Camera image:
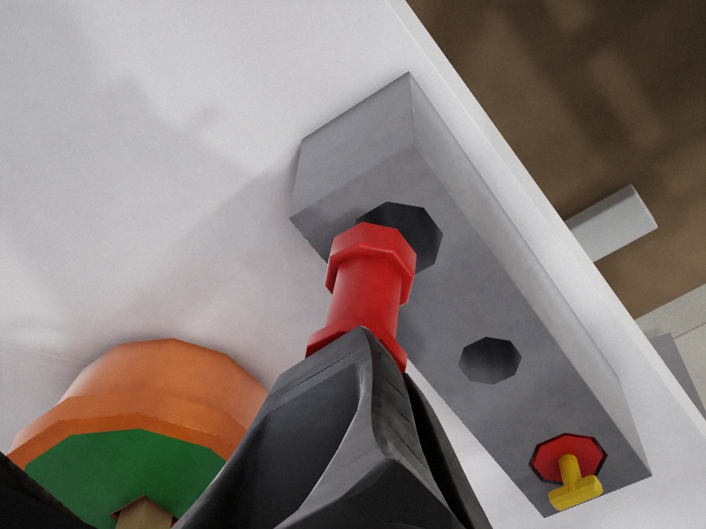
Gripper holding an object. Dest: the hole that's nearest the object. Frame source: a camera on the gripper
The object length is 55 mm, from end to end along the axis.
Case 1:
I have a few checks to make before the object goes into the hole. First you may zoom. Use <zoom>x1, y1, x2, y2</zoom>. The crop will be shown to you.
<zoom>270, 110, 510, 350</zoom>
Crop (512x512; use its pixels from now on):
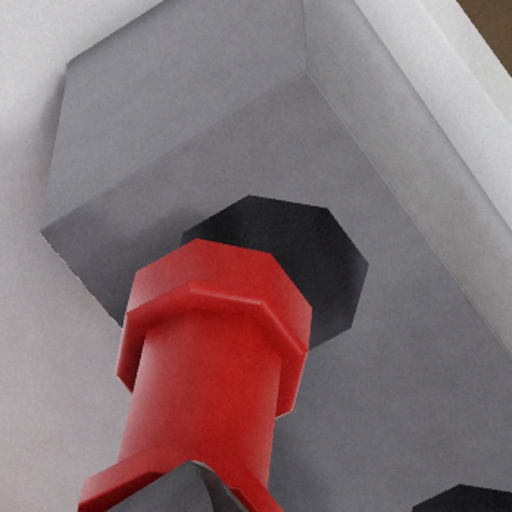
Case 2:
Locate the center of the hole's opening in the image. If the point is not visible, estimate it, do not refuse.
(268, 281)
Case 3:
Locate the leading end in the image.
(218, 315)
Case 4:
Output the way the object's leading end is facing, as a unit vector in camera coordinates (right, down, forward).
[0.11, -0.55, 0.83]
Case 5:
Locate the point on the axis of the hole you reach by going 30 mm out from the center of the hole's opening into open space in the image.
(272, 443)
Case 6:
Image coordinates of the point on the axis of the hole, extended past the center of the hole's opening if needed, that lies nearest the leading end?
(269, 343)
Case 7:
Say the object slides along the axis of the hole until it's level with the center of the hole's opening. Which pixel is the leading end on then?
(219, 253)
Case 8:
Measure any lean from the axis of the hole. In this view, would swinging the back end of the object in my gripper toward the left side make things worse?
Yes
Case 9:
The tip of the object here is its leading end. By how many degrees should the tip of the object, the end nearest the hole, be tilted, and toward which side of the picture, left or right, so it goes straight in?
5° to the left
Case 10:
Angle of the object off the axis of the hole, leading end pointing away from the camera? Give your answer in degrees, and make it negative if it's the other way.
1
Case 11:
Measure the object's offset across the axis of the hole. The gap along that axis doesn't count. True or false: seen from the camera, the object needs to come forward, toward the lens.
False
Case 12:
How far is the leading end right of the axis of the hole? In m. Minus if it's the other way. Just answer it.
-0.0055
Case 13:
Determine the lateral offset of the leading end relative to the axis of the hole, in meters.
0.0067
